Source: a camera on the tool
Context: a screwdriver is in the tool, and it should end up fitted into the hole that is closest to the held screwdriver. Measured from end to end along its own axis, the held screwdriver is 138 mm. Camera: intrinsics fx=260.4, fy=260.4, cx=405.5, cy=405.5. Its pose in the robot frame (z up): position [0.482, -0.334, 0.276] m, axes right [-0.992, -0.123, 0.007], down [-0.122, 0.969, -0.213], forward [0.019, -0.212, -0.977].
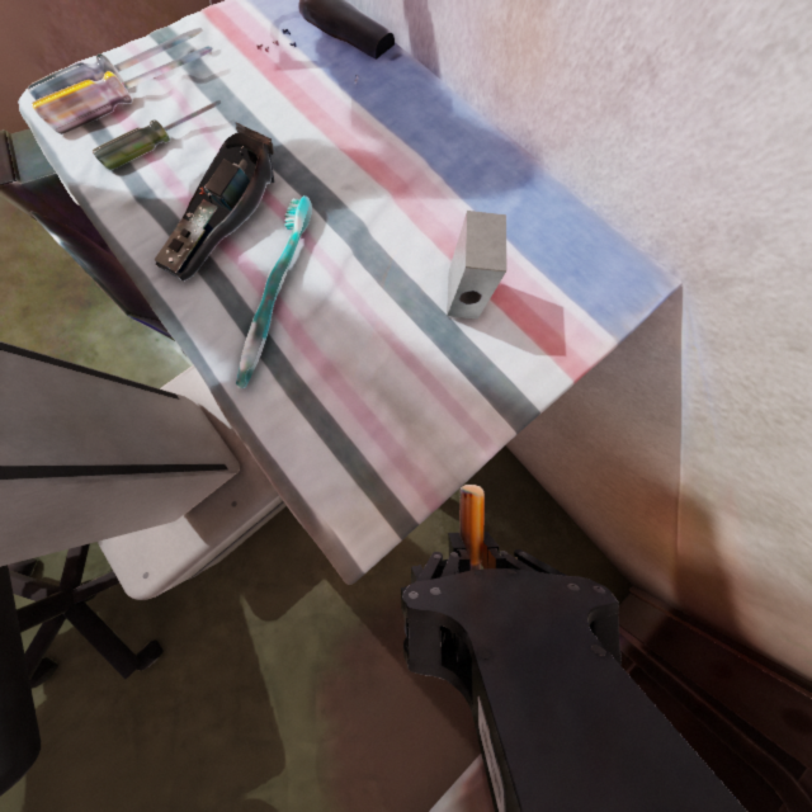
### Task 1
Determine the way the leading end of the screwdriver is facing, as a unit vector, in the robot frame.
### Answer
[0.13, -0.96, 0.25]
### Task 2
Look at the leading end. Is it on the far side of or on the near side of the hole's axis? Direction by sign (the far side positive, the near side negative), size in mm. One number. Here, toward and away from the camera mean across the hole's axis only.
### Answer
-2.0
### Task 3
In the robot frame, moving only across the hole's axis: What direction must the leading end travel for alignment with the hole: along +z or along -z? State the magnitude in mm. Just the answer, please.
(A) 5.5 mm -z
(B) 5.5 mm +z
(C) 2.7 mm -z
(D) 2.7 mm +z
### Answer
C
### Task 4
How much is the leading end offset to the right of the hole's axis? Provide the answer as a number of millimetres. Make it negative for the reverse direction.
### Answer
3.5
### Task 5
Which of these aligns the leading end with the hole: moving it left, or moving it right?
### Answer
left
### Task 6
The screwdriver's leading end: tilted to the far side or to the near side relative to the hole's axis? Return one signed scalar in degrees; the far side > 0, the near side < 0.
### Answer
-15
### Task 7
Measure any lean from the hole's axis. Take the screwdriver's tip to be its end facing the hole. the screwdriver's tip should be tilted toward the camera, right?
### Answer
no
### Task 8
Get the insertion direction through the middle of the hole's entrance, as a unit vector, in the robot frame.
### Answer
[0.05, -1.00, 0.00]
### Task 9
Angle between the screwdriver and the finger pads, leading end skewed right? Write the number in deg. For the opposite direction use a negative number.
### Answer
1
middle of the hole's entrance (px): (470, 297)
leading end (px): (471, 486)
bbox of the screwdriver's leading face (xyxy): [461, 482, 482, 489]
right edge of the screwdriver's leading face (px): (482, 487)
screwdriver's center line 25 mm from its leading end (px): (471, 524)
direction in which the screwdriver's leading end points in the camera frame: [-0.01, -1.00, -0.04]
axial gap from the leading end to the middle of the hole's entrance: 138.2 mm
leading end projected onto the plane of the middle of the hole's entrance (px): (475, 295)
